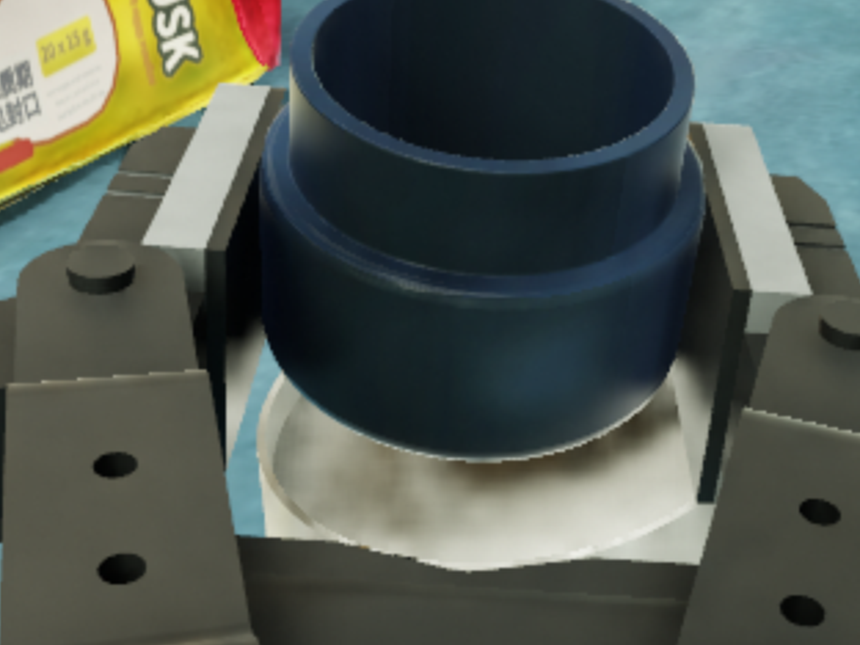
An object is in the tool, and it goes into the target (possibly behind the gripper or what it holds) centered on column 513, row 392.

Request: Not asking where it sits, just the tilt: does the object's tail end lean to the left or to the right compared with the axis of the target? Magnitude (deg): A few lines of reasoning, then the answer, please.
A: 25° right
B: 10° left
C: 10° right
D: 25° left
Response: Leading end at (472, 322)
30 mm back along its center line: (494, 66)
If it were straight, that would be at (430, 47)
The difference has a component of 59.7 px to the right
At about 11.1 px/mm, that's 59.7 / 11.1 = 5.4 mm
Its tail end leans asin(5.4 / 30) = 10° that way, so its leading end points to the left
Answer: C
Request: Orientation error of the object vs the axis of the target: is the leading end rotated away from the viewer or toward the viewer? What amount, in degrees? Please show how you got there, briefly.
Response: If it were straight, the object would be seen about 58° from end-on
It's seen about 50° from end-on
Its tail end leans 58 - 50 = 8° toward the viewer, so its leading end points away from the viewer
Answer: away, 8°
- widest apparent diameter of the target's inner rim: 497 px
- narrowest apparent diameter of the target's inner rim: 290 px
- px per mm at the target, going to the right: 9.6
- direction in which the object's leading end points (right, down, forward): [-0.10, 0.80, 0.59]
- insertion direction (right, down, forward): [0.10, 0.87, 0.49]
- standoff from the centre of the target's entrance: 9.1 mm
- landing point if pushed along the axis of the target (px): (483, 396)
